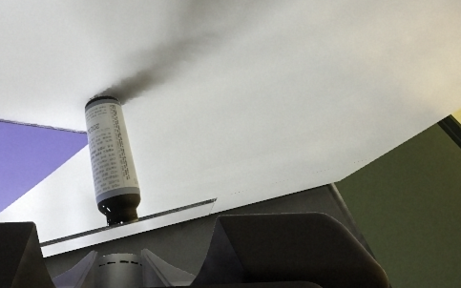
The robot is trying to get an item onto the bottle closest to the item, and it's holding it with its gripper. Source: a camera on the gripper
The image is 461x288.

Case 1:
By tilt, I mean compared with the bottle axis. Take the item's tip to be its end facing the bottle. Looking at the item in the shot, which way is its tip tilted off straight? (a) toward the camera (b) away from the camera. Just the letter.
b
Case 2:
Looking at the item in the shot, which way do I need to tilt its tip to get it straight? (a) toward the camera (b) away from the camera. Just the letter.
a
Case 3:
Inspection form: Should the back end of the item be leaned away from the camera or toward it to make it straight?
The back end should be leaned 10° away from the camera.
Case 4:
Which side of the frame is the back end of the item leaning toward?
Left
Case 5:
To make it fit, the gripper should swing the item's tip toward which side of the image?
Left
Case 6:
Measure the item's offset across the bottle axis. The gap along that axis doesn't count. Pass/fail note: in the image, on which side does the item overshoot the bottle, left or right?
Left
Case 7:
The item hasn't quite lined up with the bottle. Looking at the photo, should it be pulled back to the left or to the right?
It should be pulled back to the right.
